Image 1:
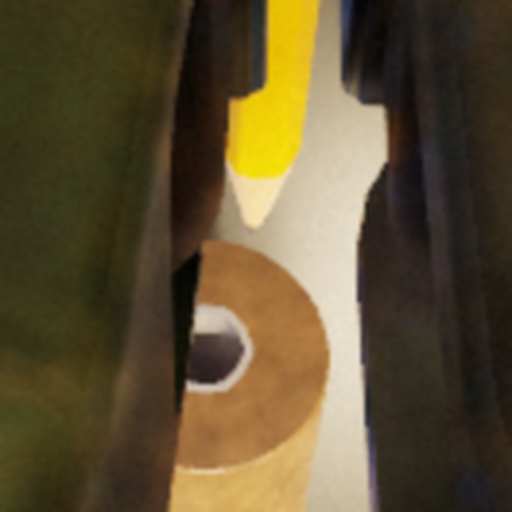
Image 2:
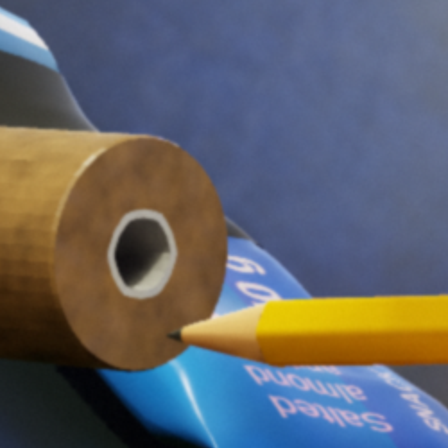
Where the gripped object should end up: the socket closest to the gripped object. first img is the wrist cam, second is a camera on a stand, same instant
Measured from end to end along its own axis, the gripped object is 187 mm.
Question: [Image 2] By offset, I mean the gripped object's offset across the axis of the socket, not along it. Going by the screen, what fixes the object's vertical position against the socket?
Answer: Bring it higher

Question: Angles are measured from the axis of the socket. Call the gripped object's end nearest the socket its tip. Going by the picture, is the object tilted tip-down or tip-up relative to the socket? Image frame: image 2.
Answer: tip-down

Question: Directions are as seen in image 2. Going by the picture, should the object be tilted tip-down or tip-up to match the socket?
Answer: tip-up

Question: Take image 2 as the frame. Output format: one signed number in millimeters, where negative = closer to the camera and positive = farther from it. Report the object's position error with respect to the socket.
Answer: -3.5

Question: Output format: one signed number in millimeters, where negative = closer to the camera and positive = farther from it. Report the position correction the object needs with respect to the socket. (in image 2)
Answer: 3.5

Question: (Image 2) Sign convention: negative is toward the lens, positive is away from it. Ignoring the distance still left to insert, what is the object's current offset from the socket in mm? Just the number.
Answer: -3.5
